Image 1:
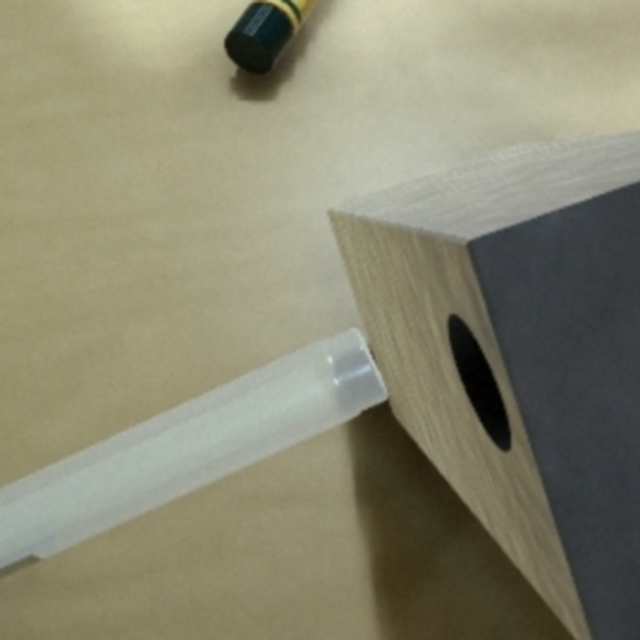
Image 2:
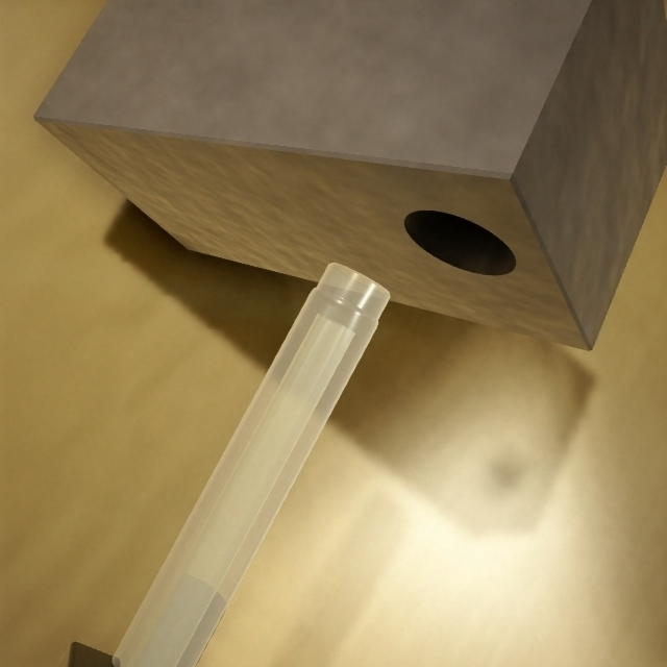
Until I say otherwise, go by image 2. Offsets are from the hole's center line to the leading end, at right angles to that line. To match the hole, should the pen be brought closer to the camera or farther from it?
Closer
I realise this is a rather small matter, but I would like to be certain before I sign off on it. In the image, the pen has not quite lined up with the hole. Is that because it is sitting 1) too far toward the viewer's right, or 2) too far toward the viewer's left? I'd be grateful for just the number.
2
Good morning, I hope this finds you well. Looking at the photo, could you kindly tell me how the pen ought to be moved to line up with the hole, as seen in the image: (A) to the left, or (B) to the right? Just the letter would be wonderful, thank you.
B
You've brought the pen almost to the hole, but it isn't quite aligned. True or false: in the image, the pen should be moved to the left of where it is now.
False
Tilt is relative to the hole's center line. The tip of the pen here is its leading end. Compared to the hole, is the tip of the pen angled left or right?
Right.
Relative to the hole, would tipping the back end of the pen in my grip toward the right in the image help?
Yes
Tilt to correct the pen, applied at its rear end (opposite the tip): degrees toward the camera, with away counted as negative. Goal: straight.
10°
